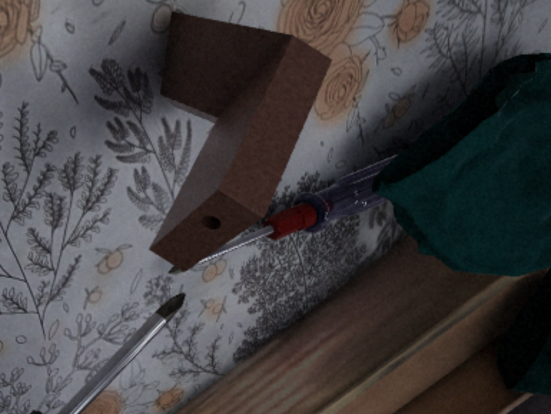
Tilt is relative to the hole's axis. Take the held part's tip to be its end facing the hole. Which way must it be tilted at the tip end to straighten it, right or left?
left
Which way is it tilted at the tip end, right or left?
right
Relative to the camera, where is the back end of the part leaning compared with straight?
Away from the camera
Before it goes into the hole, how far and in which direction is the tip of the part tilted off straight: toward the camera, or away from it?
10° toward the camera
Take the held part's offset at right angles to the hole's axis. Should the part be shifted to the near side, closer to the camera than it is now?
Yes
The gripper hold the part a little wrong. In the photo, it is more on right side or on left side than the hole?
Right side
